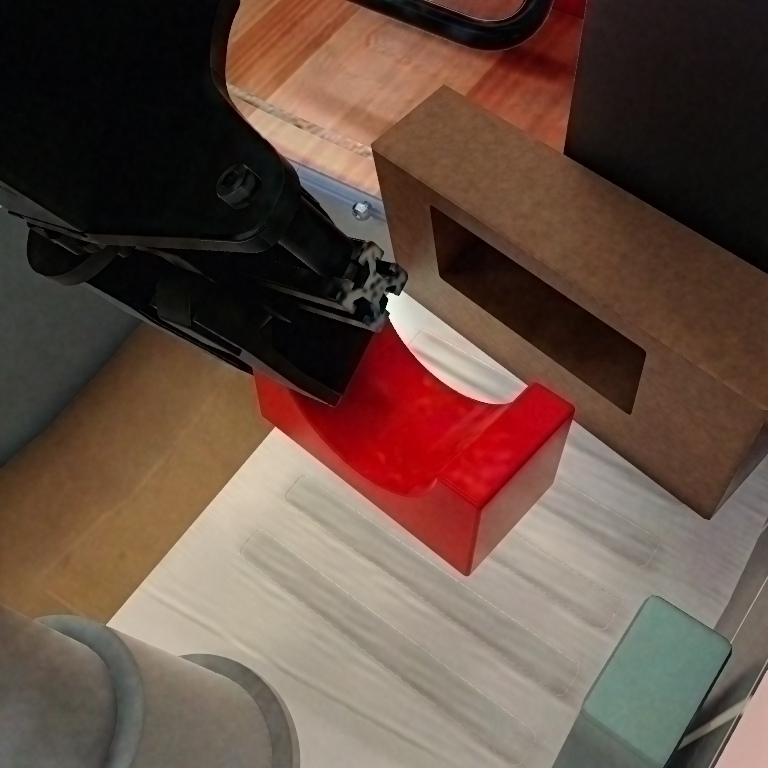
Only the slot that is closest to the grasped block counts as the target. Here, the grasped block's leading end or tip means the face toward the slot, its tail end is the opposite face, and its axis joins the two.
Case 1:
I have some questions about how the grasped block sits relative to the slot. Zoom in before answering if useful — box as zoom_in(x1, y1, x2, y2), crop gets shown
zoom_in(310, 30, 760, 480)
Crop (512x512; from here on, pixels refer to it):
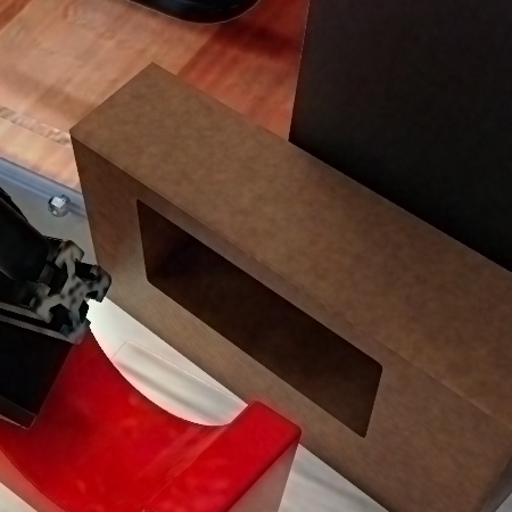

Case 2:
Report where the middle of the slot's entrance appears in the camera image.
[249, 317]

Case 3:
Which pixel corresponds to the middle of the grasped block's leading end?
[158, 387]

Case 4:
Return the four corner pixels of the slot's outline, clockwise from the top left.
[135, 197], [383, 365], [365, 439], [147, 281]

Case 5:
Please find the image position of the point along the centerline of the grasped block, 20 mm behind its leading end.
[88, 449]

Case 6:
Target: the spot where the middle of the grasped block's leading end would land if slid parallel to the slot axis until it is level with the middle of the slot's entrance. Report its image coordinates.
[249, 300]

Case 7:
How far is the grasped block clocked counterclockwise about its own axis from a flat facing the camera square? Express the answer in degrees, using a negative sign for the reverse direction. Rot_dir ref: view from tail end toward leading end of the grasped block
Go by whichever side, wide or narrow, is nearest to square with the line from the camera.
25

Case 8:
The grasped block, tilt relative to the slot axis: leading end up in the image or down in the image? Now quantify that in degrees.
1 degree down

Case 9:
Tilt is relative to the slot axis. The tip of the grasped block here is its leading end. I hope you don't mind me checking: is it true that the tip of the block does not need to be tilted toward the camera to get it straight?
No

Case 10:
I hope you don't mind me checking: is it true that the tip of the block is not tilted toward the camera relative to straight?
Yes

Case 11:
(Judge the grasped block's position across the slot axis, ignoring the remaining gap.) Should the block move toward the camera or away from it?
away
